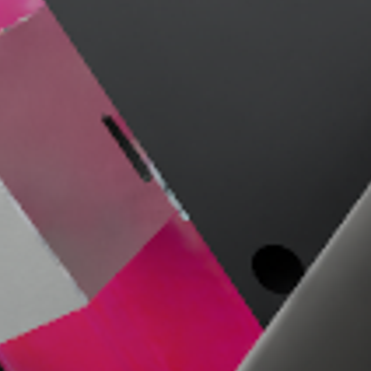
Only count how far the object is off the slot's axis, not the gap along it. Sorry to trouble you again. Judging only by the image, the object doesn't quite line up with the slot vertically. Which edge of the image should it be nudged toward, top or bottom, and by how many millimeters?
Top, 10.9 mm
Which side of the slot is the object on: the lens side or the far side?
the lens side
